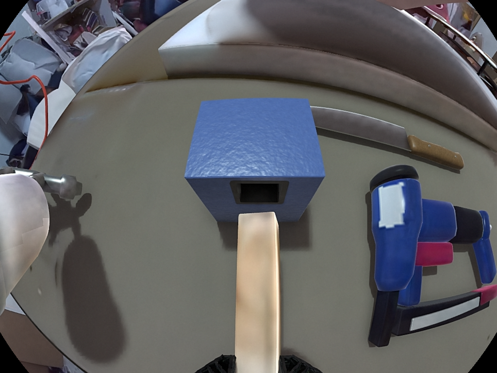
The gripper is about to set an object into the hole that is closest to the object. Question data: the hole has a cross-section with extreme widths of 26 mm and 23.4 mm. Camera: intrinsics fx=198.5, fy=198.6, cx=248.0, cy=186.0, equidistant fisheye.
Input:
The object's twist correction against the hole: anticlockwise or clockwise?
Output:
The twist correction is clockwise.

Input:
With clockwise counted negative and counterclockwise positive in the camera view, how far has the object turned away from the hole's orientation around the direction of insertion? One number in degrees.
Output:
+10°

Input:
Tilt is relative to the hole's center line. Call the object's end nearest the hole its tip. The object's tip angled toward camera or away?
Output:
away
